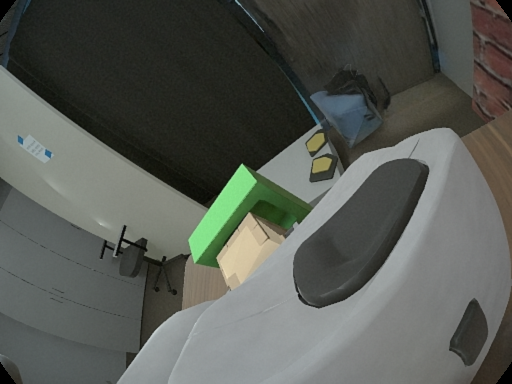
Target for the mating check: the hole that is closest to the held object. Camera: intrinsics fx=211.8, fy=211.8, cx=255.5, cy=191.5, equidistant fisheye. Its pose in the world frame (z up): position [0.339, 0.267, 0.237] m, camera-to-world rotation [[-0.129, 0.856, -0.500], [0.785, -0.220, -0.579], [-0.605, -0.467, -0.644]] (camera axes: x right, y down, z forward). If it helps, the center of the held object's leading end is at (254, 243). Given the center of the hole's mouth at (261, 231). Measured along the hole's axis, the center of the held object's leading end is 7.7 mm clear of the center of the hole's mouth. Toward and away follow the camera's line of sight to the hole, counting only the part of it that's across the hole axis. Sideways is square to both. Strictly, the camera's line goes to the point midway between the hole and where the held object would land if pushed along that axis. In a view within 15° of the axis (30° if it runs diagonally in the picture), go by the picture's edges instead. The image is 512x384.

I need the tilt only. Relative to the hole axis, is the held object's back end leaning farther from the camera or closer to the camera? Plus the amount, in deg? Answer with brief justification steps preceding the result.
Leading end at (254, 243)
20 mm back along its center line: (263, 257)
If it were straight, that would be at (263, 259)
The difference has a component of 1.2 px closer to the camera
At about 0.61 px/mm, that's 1.2 / 0.61 = 2.0 mm
Its back end leans asin(2.0 / 20) = 6° that way, so its leading end points farther from the camera
Answer: Closer, 6 deg

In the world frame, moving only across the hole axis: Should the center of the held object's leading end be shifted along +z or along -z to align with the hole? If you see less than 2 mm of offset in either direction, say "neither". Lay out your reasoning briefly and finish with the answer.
Move right ≈ 12.3 mm, along [-0.60, 0.72, -0.35]
Move farther from the camera ≈ -0.7 mm, along [0.22, -0.27, -0.94]
z: 12.3 × -0.35 + -0.7 × -0.94 = -3.6 mm
Answer: -z

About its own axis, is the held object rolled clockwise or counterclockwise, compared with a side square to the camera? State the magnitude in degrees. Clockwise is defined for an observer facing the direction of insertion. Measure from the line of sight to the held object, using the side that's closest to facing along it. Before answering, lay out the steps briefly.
Across its leading end, its midline runs from (238, 263) to (271, 221)
Square to the camera, that would run from (229, 258) to (278, 229)
So it's rolled about 29° counterclockwise
Answer: Counterclockwise, 29 deg

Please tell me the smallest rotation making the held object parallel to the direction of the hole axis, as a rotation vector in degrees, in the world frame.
[-3, 4, -3]

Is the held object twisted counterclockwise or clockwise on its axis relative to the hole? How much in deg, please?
0 deg

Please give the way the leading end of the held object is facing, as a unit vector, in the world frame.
[-0.73, -0.68, -0.09]

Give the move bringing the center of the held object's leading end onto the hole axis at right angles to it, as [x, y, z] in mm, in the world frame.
[-7.5, 9.1, -3.5]

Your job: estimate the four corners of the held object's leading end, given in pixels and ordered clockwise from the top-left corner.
(249, 211), (289, 230), (258, 268), (215, 257)

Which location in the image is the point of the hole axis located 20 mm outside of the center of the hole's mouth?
(271, 245)

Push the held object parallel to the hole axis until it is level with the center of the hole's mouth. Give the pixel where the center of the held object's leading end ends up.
(251, 238)
